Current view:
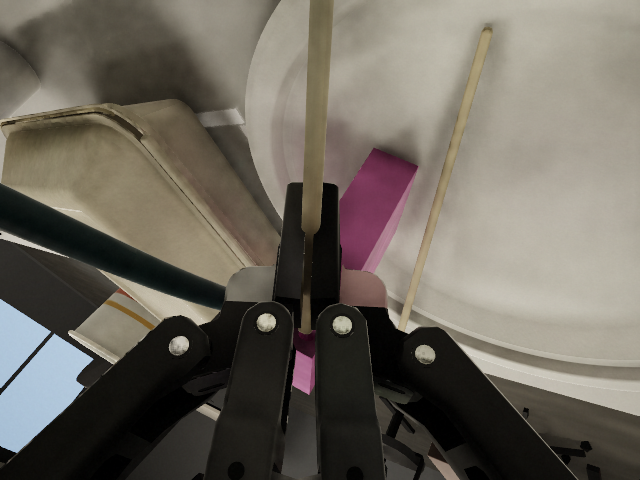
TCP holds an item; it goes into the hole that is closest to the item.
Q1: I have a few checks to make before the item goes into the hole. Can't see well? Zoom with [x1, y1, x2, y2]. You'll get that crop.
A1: [250, 260, 350, 360]
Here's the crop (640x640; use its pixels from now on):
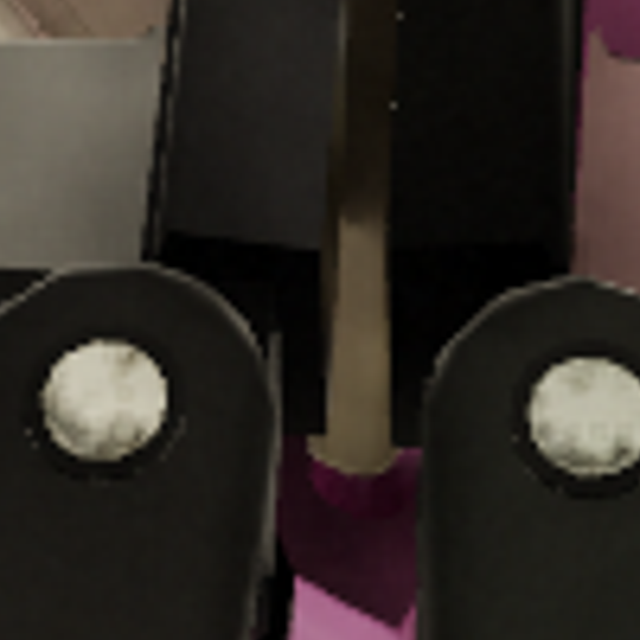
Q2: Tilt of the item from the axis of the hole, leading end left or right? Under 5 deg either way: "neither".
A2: neither
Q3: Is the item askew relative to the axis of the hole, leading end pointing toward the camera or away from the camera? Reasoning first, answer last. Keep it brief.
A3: If it were straight, the item would be seen about 20° from end-on
It's seen about 40° from end-on
Its tail end leans 40 - 20 = 20° away from the camera, so its leading end points toward the camera
Answer: toward
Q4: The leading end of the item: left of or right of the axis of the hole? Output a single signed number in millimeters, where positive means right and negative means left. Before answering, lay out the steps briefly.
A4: Leading end at (357,444), hole at (368,464)
Gap along the axis ≈ 1.3 mm
Pushed straight in, it lands at (357,452)
Its miss has a component of 11.6 px left
Scale that way ≈ 19.58 px/mm
Offset = 11.6 / 19.58 = 0.6 mm
Answer: -0.6
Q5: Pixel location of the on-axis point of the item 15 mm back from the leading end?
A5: (367,236)
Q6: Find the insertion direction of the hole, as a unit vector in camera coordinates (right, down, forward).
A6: [-0.04, 0.52, 0.85]
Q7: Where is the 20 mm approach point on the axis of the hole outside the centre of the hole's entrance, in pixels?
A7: (375,313)
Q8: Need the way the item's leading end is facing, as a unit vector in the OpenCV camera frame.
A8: [-0.05, 0.78, 0.62]
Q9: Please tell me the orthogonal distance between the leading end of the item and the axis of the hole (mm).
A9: 0.8
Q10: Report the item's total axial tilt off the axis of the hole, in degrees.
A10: 20
